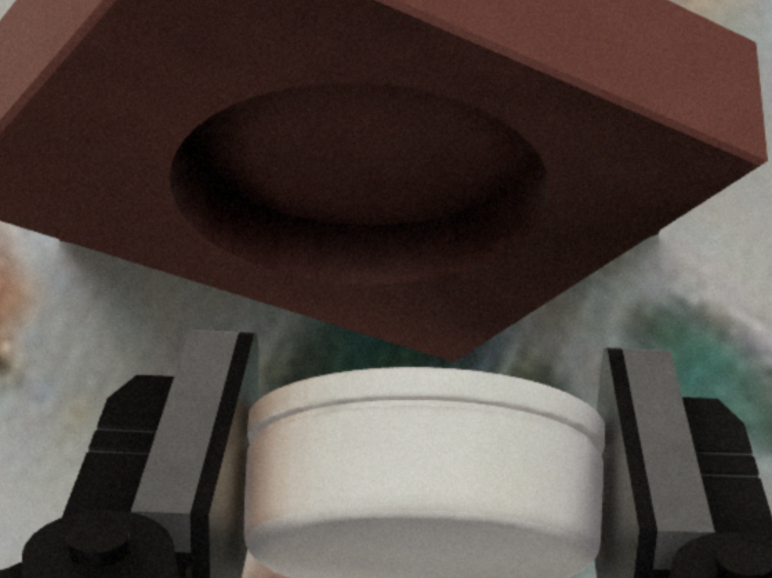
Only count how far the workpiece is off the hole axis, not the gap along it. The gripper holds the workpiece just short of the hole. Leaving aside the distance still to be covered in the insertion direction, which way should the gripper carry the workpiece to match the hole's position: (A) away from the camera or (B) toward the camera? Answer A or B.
A
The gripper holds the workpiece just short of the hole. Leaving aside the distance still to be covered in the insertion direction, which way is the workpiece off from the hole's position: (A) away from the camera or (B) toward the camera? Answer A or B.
B
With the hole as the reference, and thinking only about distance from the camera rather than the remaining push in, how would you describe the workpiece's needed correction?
Further from the camera
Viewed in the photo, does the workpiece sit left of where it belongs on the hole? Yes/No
No
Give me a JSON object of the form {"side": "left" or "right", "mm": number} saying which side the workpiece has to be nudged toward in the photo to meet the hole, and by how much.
{"side": "left", "mm": 7.7}
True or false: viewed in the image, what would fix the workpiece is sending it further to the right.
False
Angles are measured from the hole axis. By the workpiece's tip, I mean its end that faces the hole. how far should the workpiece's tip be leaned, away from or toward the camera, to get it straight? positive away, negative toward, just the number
+7°
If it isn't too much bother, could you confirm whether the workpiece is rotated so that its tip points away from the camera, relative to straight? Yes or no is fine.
No
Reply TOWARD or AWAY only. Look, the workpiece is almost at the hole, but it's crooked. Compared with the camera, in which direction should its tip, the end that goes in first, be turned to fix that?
AWAY
